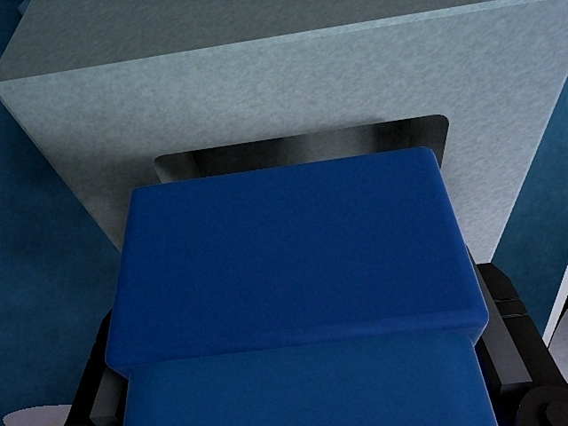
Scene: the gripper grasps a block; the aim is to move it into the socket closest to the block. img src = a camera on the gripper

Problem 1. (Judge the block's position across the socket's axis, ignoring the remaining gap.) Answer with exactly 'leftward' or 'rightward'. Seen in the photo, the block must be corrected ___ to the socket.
rightward
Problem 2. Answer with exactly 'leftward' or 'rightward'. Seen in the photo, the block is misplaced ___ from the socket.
leftward
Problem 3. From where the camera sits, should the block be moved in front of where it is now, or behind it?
behind
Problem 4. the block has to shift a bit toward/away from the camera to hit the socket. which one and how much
away, 3.0 mm
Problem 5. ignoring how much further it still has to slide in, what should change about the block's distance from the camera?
make it farther
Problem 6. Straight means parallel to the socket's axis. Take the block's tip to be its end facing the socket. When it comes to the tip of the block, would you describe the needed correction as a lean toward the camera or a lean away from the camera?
Away
